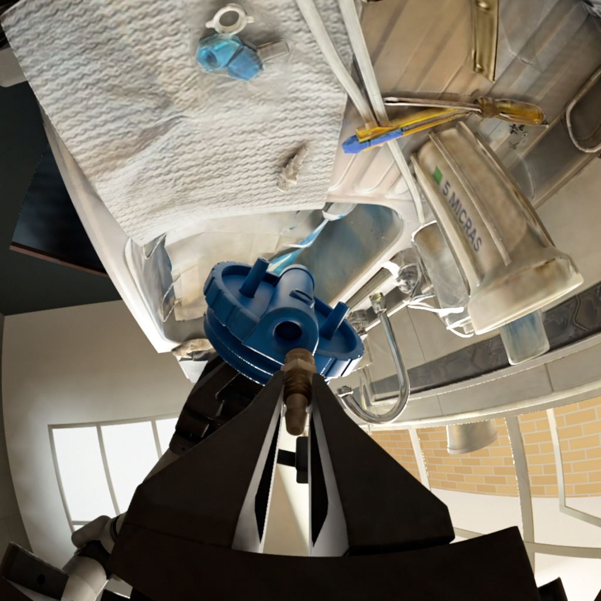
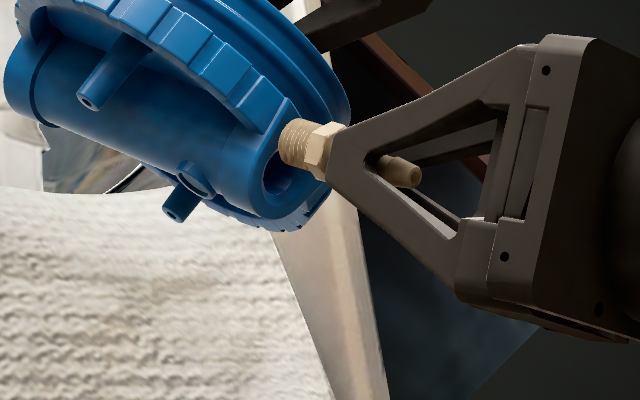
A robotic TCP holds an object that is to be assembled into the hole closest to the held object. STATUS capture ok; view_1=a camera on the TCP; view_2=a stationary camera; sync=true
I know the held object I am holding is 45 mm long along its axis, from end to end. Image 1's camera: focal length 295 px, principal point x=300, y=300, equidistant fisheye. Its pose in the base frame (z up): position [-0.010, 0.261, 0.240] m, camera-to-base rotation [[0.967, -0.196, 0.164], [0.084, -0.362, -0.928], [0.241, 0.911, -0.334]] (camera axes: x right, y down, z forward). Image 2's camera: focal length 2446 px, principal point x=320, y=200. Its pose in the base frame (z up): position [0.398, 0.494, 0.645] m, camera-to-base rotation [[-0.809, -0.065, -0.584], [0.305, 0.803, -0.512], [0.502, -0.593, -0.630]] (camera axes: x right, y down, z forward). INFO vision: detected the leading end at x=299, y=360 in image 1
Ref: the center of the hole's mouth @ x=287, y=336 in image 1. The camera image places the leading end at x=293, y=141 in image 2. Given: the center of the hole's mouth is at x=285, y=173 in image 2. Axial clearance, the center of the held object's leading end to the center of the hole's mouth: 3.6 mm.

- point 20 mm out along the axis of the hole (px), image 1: x=284, y=357
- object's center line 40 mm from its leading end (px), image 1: x=295, y=421
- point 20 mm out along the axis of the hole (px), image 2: x=336, y=194
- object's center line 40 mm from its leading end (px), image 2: x=402, y=173
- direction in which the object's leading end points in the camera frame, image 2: [-0.74, -0.24, 0.63]
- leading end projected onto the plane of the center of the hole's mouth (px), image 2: x=284, y=137
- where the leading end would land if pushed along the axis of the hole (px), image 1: x=299, y=356
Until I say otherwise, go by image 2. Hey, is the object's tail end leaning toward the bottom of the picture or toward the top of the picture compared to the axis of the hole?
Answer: up
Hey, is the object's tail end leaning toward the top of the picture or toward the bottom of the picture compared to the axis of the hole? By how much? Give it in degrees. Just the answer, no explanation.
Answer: up, 3.8 degrees
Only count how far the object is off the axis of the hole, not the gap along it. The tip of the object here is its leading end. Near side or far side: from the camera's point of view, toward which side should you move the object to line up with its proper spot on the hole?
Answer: Far side
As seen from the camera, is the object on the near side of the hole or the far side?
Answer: near
